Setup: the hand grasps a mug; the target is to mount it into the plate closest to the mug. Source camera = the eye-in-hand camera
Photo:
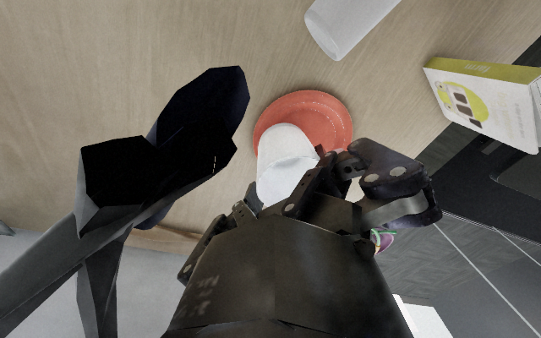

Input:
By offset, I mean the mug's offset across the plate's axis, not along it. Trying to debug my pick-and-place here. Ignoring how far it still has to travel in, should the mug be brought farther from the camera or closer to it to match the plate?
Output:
Farther
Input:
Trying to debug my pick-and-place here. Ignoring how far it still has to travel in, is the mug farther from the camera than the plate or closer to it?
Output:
Closer
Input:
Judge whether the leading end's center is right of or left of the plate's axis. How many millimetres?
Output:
27 mm left
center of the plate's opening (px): (303, 144)
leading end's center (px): (282, 145)
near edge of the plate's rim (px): (292, 105)
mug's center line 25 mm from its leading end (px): (284, 155)
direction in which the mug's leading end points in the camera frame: [-0.07, -0.59, 0.80]
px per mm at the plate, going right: 0.7
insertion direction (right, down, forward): [-0.05, -0.58, 0.81]
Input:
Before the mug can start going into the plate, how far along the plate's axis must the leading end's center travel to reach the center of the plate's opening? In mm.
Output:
Unclear from this far: probably 0 to 26 mm. A closer look would help.
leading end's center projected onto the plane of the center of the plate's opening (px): (282, 144)
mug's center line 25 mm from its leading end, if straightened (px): (284, 155)
